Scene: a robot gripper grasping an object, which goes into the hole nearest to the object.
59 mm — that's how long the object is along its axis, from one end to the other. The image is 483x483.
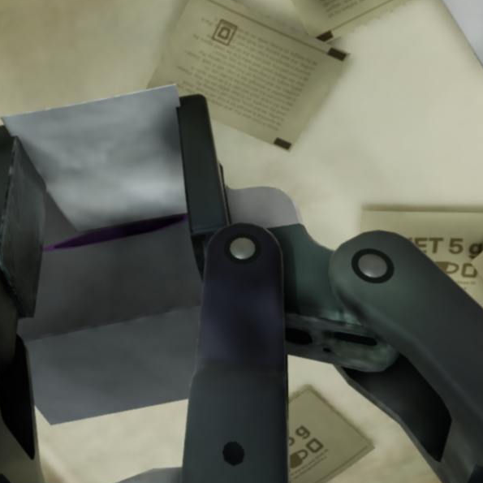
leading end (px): (141, 220)
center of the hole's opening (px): (118, 232)
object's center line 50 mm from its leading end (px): (94, 124)
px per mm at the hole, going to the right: 3.5
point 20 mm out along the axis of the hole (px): (97, 186)
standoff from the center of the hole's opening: 1 mm
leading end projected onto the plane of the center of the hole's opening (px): (142, 223)

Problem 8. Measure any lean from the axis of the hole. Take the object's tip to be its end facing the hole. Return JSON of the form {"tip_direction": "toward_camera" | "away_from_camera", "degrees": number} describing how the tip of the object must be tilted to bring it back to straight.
{"tip_direction": "toward_camera", "degrees": 13.8}

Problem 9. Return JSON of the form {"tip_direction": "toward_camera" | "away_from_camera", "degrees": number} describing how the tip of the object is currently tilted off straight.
{"tip_direction": "away_from_camera", "degrees": 13.8}

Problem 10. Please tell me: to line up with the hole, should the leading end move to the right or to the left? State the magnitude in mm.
left, 7 mm

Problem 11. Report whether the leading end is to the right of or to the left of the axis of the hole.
right
